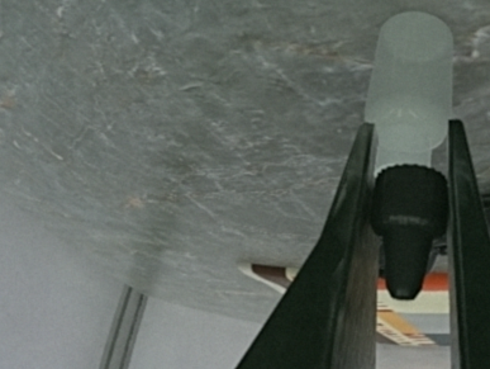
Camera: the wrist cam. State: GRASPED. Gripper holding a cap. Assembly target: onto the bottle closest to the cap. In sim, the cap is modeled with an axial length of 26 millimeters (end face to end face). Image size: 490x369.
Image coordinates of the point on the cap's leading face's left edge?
(375, 177)
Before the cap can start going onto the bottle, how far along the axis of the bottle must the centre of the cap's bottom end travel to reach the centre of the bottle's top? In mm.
1 mm
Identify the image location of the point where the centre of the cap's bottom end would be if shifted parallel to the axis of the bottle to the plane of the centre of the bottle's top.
(412, 177)
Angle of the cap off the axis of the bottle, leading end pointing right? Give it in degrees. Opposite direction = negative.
0
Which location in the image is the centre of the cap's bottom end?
(411, 181)
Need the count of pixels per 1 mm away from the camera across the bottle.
2.3
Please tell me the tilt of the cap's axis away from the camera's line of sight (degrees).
62°
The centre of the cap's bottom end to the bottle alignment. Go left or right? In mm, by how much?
Left, 2 mm
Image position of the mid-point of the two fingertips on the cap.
(416, 154)
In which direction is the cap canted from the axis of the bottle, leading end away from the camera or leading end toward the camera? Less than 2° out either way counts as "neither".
neither
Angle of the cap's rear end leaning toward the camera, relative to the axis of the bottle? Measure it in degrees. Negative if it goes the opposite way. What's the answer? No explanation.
-1
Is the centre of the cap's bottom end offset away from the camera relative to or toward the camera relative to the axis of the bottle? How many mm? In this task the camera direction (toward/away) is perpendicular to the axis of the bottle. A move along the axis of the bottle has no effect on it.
0 mm
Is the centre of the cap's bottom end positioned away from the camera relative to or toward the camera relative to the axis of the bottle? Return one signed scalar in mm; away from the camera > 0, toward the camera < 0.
0
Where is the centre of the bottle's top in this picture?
(401, 177)
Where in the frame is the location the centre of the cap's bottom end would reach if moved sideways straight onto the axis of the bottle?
(401, 180)
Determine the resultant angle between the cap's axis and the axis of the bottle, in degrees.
1°
